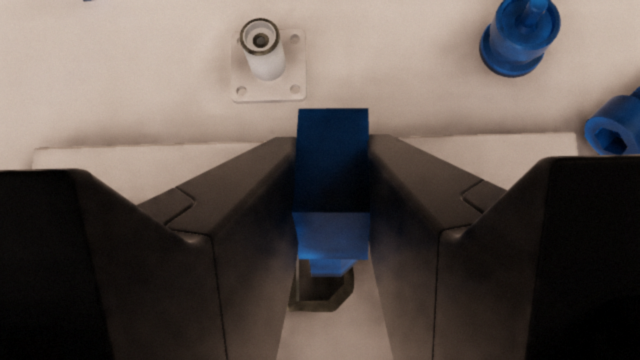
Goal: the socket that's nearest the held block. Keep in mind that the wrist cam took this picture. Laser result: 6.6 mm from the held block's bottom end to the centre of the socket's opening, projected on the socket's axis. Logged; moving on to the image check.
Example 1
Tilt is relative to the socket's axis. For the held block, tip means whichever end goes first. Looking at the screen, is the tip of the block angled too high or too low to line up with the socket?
Too low
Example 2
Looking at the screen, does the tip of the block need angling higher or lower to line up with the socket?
Higher
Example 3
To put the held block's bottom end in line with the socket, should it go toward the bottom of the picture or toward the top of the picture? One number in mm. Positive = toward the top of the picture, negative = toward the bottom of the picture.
-3.0
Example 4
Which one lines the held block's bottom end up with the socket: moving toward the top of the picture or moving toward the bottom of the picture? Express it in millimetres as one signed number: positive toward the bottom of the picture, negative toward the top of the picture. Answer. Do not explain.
+3.0
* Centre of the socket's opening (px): (319, 254)
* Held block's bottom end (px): (335, 235)
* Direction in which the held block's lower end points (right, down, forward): [0.05, 0.57, 0.82]
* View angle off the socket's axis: 6.1 deg
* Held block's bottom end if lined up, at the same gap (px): (317, 251)
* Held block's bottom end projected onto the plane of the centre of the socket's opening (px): (336, 240)
